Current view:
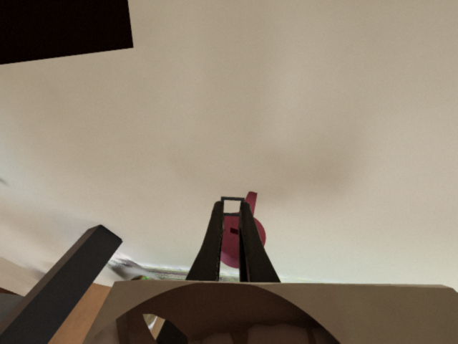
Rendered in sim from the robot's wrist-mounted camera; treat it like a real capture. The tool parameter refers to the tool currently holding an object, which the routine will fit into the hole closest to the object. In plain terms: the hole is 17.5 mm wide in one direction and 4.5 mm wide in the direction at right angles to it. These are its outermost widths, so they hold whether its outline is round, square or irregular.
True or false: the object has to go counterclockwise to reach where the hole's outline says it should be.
False.

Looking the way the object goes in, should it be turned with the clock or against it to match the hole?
With it

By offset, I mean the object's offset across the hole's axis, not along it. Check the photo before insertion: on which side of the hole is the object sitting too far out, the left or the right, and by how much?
The left, 7.9 mm

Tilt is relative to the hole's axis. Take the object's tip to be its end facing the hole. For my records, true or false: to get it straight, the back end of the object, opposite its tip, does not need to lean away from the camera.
False

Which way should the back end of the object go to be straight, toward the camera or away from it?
Away from the camera, by 6°.

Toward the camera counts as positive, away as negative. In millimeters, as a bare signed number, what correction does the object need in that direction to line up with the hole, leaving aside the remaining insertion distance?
-11.2

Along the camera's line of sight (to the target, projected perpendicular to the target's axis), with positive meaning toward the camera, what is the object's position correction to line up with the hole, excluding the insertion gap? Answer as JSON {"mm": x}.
{"mm": -11.2}
